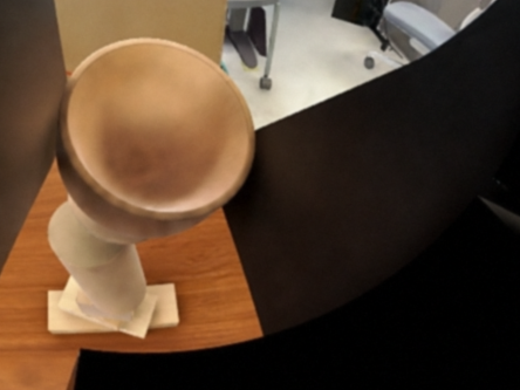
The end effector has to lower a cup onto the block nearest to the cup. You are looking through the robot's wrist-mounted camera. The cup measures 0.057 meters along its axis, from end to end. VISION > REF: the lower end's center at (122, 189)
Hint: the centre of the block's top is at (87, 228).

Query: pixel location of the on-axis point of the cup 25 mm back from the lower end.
(135, 167)
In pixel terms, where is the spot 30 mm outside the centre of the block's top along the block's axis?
(78, 186)
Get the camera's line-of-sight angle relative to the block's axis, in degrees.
27
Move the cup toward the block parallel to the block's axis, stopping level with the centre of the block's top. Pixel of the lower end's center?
(123, 205)
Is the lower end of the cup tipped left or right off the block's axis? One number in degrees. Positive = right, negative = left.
-8
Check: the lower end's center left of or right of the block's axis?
Right
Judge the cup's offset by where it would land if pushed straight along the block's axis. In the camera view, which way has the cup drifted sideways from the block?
To the right
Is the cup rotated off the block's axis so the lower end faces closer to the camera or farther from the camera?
Farther
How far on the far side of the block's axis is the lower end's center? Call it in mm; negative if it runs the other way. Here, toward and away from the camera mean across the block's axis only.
+8.7
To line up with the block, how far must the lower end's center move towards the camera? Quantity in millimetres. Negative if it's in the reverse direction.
+8.7
